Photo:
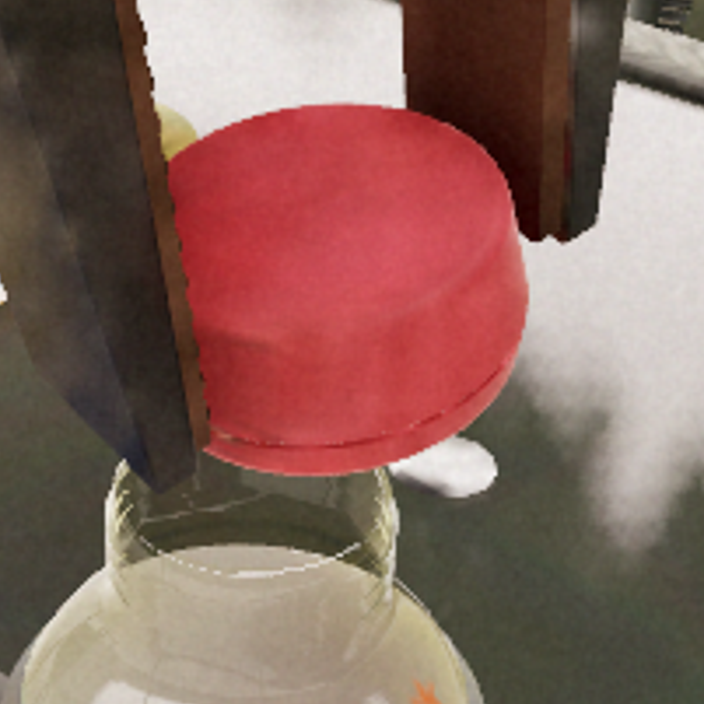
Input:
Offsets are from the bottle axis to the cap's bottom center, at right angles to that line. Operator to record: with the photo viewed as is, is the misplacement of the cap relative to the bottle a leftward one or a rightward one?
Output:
Rightward
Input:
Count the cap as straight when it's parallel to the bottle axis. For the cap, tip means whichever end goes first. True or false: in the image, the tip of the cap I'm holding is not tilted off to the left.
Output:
True
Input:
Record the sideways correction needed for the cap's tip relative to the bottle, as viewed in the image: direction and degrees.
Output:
Left, 9°
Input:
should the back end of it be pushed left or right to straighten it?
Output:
right
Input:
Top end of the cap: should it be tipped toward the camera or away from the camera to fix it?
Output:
away
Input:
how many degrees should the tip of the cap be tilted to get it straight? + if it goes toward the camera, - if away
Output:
+9°
